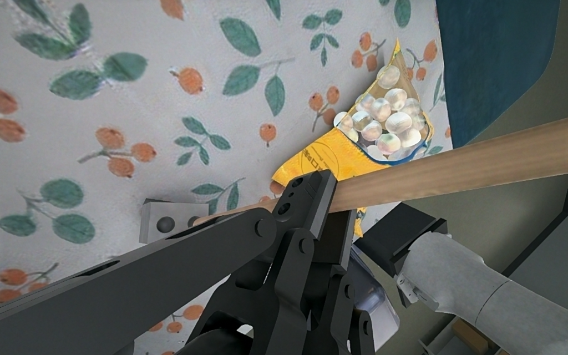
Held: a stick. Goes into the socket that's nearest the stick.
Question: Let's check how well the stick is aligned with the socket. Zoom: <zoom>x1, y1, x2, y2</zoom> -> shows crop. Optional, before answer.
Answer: <zoom>150, 190, 250, 290</zoom>
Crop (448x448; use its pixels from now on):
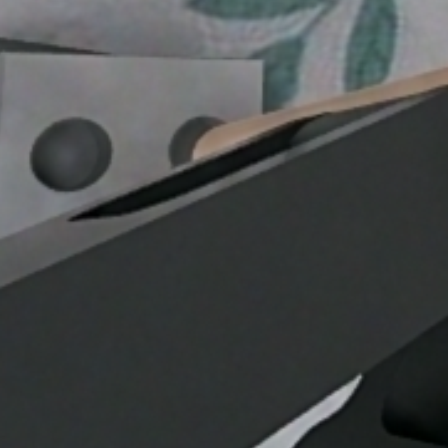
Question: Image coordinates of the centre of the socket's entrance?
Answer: (203, 149)
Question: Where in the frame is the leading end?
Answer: (224, 159)
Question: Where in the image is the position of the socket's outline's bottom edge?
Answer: (202, 184)
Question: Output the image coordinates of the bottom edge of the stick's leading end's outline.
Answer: (224, 194)
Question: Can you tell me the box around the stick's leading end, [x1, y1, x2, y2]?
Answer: [190, 125, 257, 194]
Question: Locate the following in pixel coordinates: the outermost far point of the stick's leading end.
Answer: (257, 157)
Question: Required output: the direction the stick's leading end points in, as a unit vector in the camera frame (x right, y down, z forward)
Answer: [-0.72, 0.25, 0.65]
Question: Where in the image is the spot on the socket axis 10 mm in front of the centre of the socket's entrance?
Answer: (221, 148)
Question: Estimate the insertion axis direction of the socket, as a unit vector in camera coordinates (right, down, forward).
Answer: [-0.70, 0.18, 0.69]
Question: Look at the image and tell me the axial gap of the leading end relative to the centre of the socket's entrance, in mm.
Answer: 15.3 mm
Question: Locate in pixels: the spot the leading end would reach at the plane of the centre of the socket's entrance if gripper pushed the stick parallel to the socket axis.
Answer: (197, 160)
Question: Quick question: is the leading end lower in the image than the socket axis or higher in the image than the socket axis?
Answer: lower
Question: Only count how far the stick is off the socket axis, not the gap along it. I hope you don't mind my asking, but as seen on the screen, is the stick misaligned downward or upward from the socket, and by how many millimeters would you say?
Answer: Downward, 2.5 mm
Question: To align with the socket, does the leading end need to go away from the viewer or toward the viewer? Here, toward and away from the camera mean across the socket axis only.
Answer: away
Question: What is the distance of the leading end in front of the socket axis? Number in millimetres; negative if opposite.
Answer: +1.4
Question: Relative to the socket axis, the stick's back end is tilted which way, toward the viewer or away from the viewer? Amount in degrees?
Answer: away, 2°
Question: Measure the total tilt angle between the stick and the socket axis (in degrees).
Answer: 5°
